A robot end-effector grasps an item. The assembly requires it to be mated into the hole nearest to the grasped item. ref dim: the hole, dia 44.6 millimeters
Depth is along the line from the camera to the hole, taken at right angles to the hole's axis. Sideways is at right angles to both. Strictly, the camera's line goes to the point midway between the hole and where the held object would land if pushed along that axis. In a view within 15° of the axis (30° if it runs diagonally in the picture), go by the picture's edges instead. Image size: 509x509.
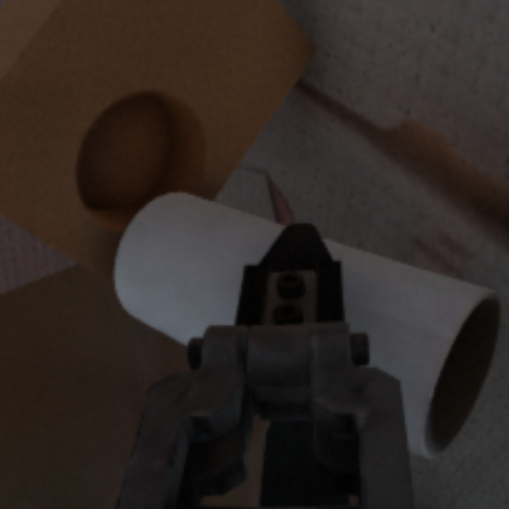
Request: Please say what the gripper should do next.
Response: Swing the item's tail end 9° toward the bottom of the picture and 8° toward the viewer, pivoting on its leading end. Move the item 20.0 mm toward the top of the picture and 21.3 mm toward the viewer. Then push it straight in.
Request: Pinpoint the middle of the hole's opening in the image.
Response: (144, 163)
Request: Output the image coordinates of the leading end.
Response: (167, 257)
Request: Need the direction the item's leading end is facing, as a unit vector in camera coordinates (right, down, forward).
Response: [-0.78, -0.16, 0.61]
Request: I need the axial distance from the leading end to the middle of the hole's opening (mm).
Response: 7.6
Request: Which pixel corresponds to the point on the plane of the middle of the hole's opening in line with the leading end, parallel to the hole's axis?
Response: (154, 248)
